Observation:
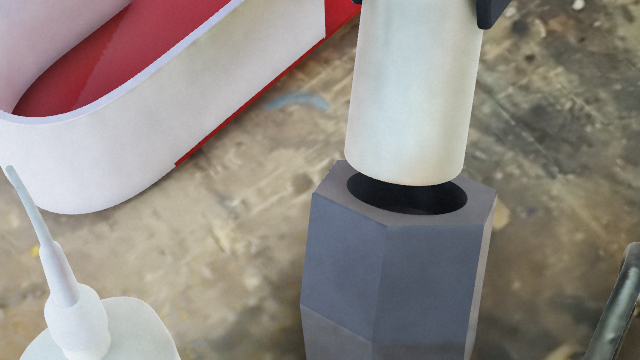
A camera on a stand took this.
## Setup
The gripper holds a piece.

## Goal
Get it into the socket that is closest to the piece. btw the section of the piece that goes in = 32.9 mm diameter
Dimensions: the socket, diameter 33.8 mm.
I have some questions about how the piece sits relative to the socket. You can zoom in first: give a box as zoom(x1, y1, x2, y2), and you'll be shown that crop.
zoom(190, 0, 550, 360)
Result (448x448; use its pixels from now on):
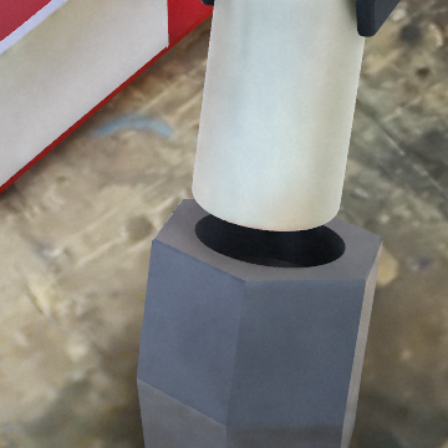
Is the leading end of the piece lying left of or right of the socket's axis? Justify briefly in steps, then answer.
Leading end at (264, 205), socket at (270, 237)
Gap along the axis ≈ 7.2 mm
Pushed straight in, it lands at (260, 235)
Its miss has a component of 9.8 px left
Scale that way ≈ 4.48 px/mm
Offset = 9.8 / 4.48 = 2.2 mm
So: left
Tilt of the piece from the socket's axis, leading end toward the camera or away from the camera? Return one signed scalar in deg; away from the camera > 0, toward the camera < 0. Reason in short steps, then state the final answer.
If it were straight, the piece would be seen about 70° from end-on
It's seen about 68° from end-on
Its tail end leans 70 - 68 = 2° toward the camera, so its leading end points away from the camera
So: +2
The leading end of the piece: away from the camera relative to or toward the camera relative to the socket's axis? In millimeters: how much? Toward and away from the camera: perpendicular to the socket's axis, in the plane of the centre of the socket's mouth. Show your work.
Leading end at (264, 205), socket at (270, 237)
Gap along the axis ≈ 7.2 mm
Pushed straight in, it lands at (260, 235)
Its miss has a component of 1.1 px away from the camera
Scale that way ≈ 1.64 px/mm
Offset = 1.1 / 1.64 = 0.7 mm
So: away, 0.7 mm
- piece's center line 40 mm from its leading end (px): (288, 32)
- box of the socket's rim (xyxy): [194, 209, 345, 267]
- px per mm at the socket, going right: 4.5
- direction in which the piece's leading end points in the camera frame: [-0.10, 0.92, 0.38]
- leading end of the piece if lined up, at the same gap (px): (274, 207)
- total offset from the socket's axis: 2.3 mm
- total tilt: 1°
